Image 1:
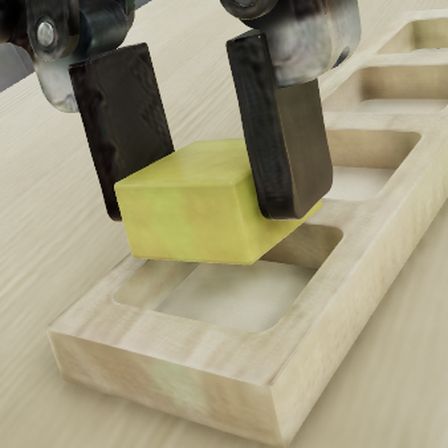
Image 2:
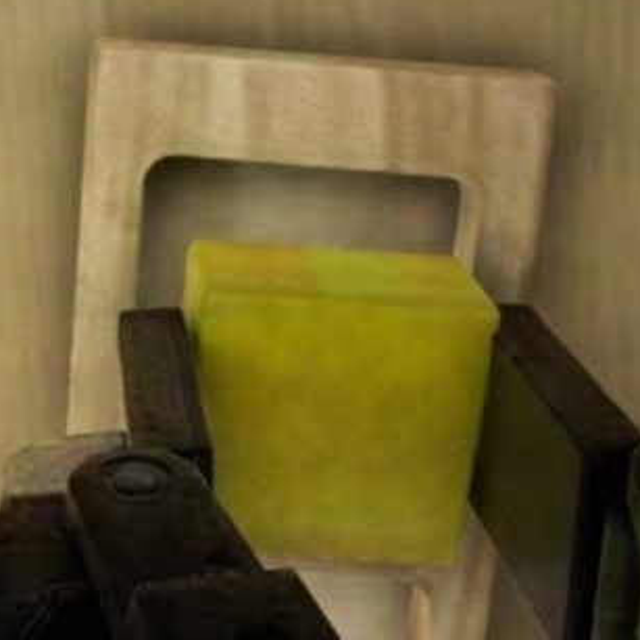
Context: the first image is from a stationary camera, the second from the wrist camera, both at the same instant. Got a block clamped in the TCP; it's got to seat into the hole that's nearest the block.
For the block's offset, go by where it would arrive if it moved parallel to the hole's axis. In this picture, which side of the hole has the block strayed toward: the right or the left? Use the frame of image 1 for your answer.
It has strayed toward the right.

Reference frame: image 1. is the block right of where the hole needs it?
yes

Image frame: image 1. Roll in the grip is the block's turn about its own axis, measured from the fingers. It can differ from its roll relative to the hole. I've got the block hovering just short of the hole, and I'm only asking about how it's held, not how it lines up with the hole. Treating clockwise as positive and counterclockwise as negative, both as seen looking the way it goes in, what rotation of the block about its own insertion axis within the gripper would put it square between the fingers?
-5°

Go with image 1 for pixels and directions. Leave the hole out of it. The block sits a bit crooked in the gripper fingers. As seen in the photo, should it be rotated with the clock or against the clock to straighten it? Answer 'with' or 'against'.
against

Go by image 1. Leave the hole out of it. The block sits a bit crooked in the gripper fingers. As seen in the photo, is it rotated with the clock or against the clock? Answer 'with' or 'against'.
with

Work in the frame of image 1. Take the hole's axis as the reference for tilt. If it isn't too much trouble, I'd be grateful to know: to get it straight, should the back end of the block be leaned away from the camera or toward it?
Toward

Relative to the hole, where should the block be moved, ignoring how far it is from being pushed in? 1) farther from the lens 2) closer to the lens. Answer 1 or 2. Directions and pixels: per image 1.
2
